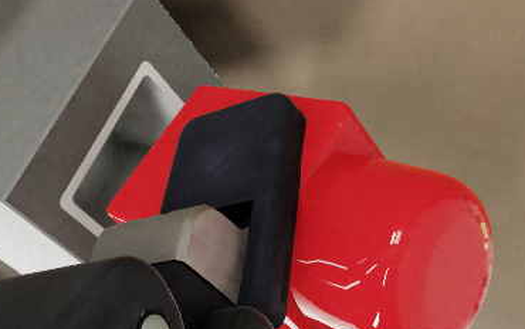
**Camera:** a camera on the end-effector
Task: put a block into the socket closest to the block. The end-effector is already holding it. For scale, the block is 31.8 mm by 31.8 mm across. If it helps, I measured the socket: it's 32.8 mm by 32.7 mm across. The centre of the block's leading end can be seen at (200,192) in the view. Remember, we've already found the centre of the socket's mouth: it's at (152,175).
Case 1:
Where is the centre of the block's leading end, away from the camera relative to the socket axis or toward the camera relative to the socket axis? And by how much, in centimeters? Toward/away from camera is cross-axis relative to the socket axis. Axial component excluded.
Toward, 0.4 cm
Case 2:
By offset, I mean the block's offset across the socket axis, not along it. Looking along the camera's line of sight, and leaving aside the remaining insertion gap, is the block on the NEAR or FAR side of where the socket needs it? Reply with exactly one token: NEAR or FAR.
NEAR
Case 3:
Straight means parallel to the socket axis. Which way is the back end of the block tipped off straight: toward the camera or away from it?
The back end is tipped toward the camera.
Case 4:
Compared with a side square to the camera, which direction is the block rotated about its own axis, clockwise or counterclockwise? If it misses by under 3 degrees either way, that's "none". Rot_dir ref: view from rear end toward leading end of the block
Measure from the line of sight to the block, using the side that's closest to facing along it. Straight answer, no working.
Clockwise
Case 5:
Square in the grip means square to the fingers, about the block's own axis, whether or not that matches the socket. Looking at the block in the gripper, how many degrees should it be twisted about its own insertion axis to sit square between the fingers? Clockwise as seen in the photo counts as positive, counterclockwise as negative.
-1.7°
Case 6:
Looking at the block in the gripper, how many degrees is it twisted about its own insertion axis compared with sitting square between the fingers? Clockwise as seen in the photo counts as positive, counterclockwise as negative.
1.7°
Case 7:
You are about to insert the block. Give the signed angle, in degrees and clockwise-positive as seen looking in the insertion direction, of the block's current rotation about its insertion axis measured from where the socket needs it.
+3.0°
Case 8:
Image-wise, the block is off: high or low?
Low
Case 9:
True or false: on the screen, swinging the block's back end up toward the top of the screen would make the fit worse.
False
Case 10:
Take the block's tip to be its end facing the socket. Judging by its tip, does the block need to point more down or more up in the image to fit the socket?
down
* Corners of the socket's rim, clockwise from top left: (146,72), (219,155), (159,275), (70,200)
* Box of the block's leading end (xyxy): [103, 81, 280, 299]
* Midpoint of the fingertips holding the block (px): (293,175)
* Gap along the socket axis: 1.8 cm
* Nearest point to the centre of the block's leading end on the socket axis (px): (213,185)
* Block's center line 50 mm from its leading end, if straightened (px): (444,236)
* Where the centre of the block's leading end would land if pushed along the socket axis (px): (139,181)
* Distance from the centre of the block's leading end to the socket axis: 0.4 cm
